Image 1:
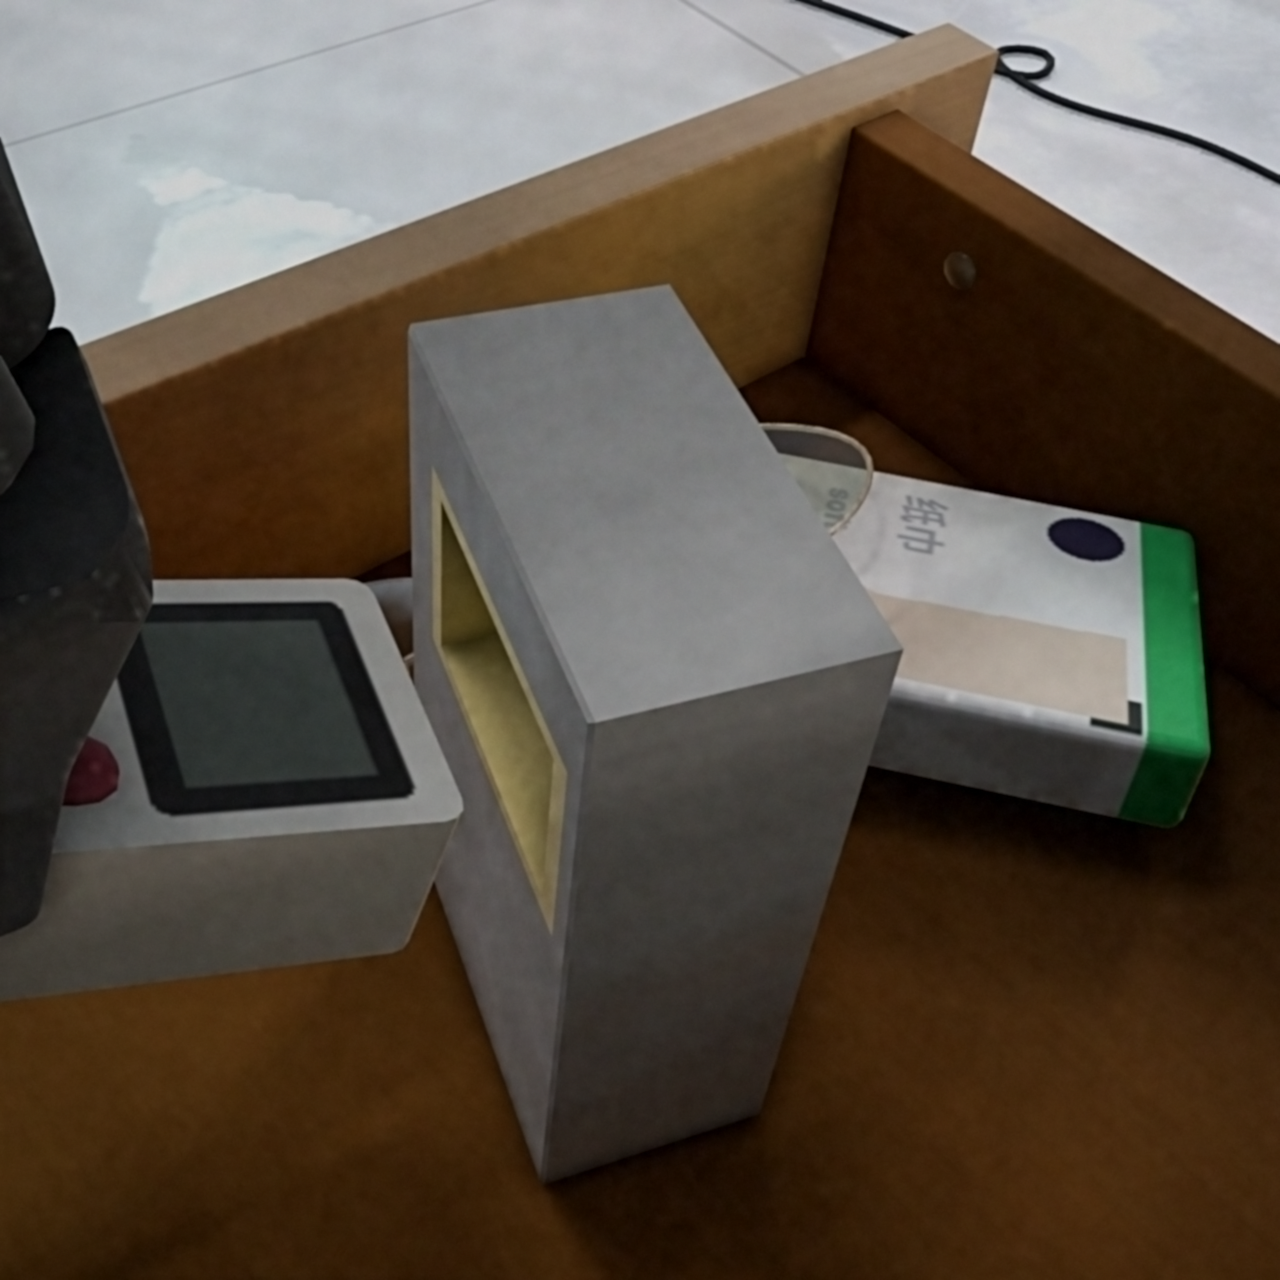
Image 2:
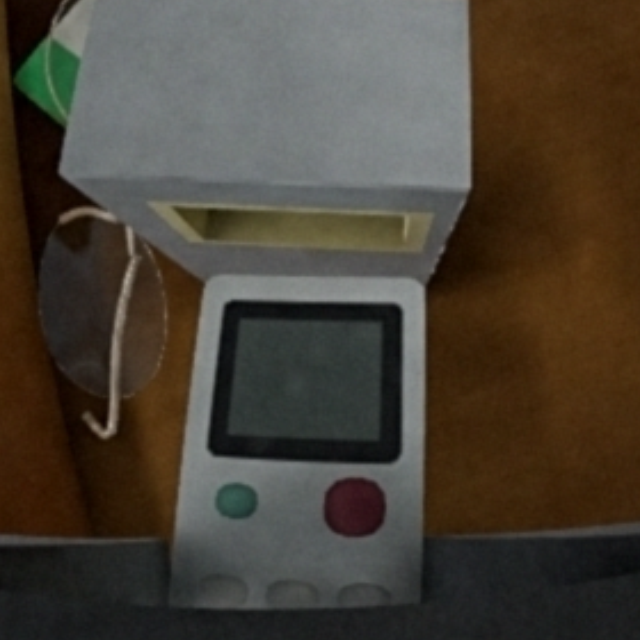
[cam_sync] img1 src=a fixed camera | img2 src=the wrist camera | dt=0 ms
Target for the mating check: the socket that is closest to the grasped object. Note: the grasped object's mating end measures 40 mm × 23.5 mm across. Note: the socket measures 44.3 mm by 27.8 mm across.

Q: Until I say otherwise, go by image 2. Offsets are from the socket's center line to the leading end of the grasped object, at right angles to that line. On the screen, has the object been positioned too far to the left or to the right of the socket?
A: It has been positioned too far to the right.

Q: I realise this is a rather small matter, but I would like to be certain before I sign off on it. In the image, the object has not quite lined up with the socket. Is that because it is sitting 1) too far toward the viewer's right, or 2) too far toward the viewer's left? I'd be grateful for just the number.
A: 1

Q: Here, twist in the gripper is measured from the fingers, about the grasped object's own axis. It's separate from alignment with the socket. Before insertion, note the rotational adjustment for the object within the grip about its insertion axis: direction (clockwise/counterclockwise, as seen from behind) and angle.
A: Clockwise, 7°

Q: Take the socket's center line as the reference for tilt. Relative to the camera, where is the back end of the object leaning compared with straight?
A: Toward the camera

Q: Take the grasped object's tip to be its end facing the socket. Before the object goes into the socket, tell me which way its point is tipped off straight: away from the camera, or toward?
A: Away
